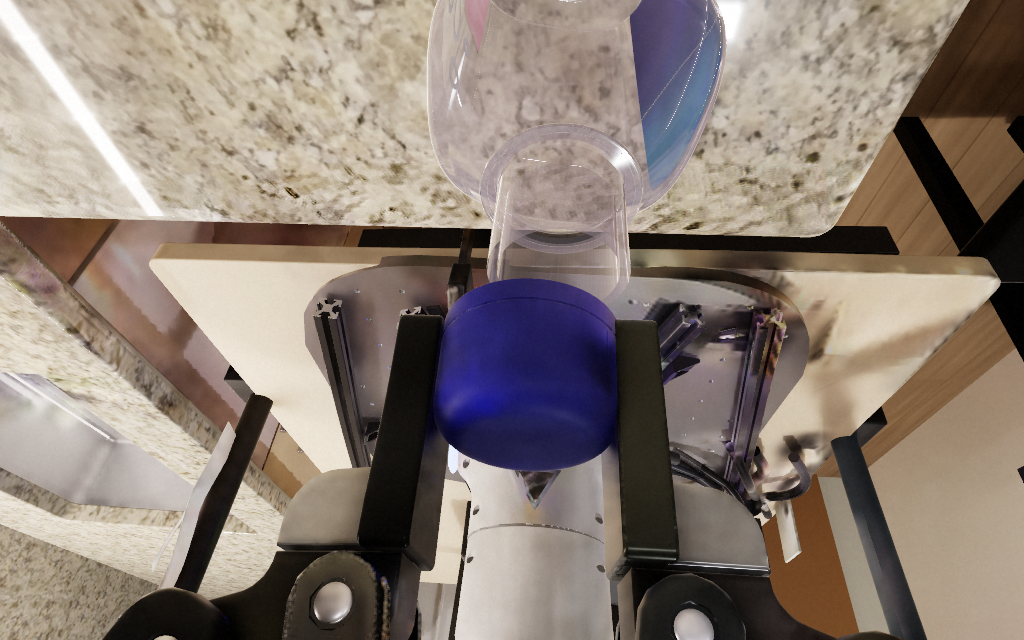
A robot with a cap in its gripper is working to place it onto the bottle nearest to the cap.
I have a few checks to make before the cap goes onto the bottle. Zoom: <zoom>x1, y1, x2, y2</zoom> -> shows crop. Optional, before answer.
<zoom>350, 110, 760, 520</zoom>
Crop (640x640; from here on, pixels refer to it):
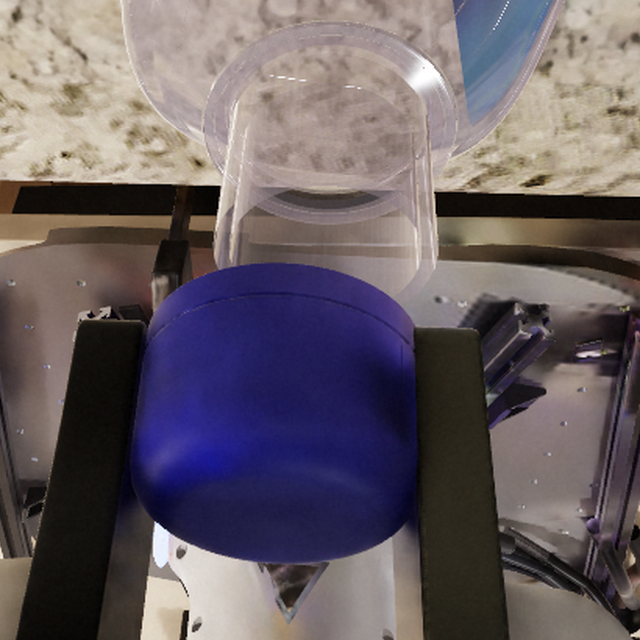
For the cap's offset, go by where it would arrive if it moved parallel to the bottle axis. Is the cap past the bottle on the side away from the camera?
Yes
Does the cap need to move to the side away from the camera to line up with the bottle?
No
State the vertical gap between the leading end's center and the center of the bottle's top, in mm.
9.0 mm
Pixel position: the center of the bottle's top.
(324, 256)
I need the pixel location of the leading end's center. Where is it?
(282, 350)
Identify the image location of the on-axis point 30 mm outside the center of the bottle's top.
(316, 500)
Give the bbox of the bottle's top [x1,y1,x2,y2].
[214, 172, 439, 323]
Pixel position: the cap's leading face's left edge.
(148, 344)
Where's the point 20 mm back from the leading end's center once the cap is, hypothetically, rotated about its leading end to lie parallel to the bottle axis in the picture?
(271, 515)
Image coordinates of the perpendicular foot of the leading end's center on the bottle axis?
(322, 319)
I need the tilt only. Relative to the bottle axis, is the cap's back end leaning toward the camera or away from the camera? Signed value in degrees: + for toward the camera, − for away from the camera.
0
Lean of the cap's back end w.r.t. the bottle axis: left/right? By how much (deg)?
0 degrees
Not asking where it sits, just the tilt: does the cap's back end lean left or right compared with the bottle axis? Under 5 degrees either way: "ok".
ok
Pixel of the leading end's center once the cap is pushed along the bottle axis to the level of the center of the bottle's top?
(286, 289)
